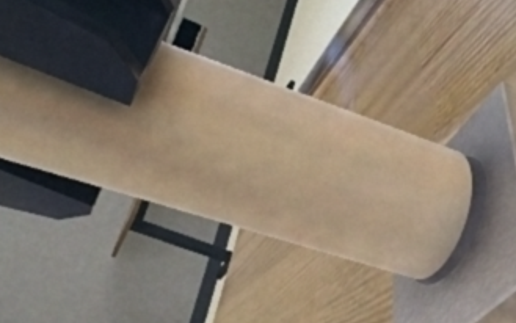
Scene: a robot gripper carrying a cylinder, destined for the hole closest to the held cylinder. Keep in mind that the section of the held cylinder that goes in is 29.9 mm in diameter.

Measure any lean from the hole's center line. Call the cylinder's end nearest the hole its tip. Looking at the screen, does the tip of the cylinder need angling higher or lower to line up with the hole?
Lower

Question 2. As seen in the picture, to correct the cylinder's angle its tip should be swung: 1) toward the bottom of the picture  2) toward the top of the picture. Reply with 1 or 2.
1
